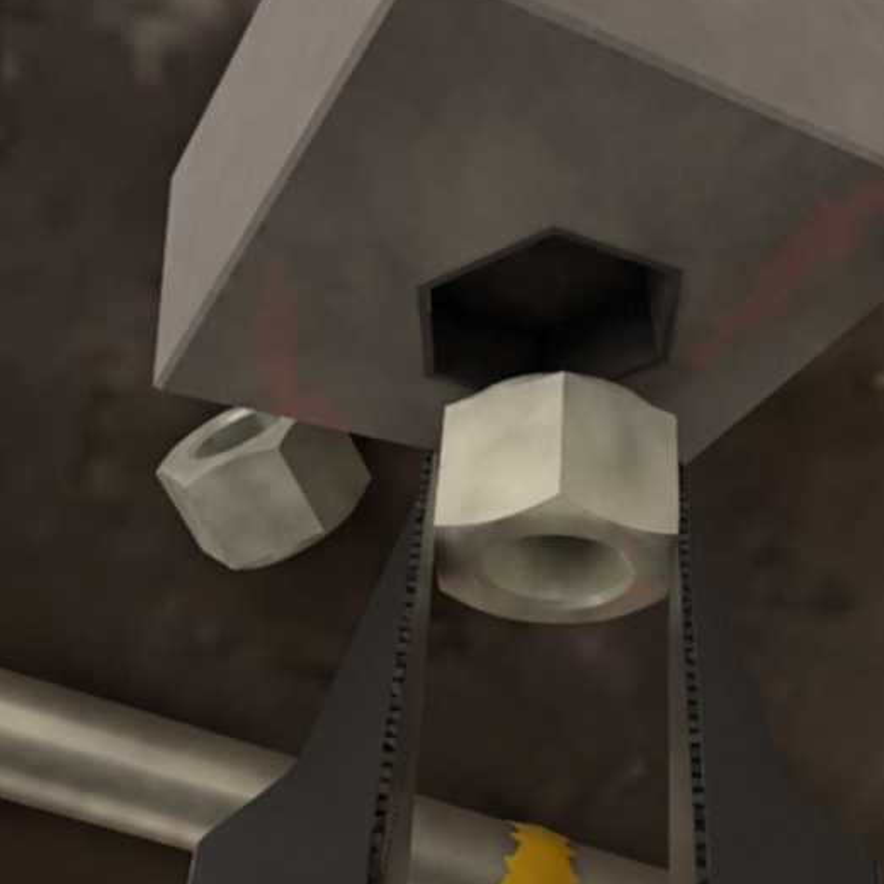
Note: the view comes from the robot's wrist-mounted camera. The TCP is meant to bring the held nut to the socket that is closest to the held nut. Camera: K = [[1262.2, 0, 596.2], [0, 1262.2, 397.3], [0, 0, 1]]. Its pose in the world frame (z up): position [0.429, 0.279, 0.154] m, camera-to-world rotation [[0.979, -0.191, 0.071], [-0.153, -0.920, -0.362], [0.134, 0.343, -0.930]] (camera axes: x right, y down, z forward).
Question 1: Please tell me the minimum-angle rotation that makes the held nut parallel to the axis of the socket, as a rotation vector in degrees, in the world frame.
[2, 6, 4]
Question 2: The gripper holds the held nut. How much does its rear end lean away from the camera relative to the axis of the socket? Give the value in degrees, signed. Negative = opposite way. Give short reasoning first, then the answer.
If it were straight, the held nut would be seen about 58° from end-on
It's seen about 56° from end-on
Its rear end leans 58 - 56 = 2° nearer to the camera, so its leading end points further from the camera
Answer: -2
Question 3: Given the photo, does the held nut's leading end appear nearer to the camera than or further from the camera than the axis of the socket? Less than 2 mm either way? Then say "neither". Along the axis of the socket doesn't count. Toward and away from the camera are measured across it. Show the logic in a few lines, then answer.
Leading end at (559, 433), socket at (549, 325)
Gap along the axis ≈ 5.5 mm
Pushed straight in, it lands at (553, 383)
Its miss has a component of 57.2 px further from the camera
Scale that way ≈ 6.6 px/mm
Offset = 57.2 / 6.6 = 8.7 mm
Answer: further
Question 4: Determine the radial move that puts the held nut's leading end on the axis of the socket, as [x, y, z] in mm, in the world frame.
[0.4, 7.1, 5.0]
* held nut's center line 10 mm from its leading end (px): (556, 531)
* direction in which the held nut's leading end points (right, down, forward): [0.01, -0.82, 0.58]
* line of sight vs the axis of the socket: 53 deg
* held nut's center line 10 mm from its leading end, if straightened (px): (572, 532)
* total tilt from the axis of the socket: 8 deg
